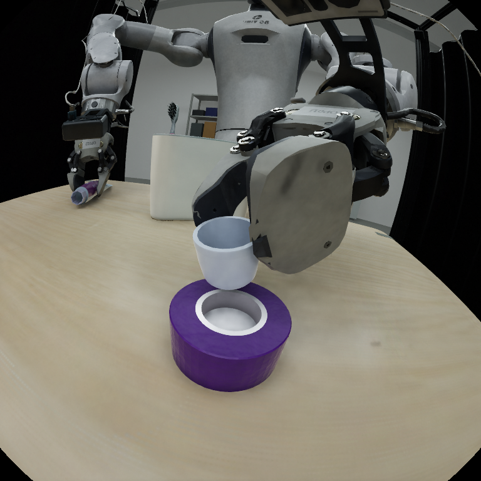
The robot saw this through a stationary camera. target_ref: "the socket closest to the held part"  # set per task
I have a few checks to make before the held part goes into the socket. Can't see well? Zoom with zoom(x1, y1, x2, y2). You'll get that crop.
zoom(130, 170, 320, 360)
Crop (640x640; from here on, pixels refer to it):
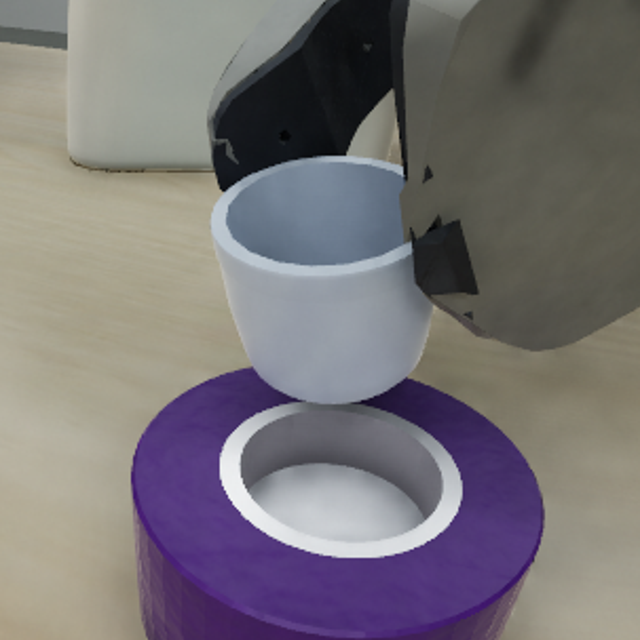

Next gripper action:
Swing the held part's rear end 9.2 degrees to the right and 11.5 degrees away from the viewer, pivoting on its bottom. Shift the held part 3.5 mm to the right and 10.6 mm toward the viewer. Then guide it straight in.
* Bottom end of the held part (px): [336, 346]
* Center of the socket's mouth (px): [342, 469]
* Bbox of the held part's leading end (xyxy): [249, 293, 424, 409]
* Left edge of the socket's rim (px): [241, 452]
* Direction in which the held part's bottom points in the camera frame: [0.02, 0.84, 0.54]
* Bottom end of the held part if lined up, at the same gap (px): [355, 390]
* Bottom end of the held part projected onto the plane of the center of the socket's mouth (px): [325, 422]
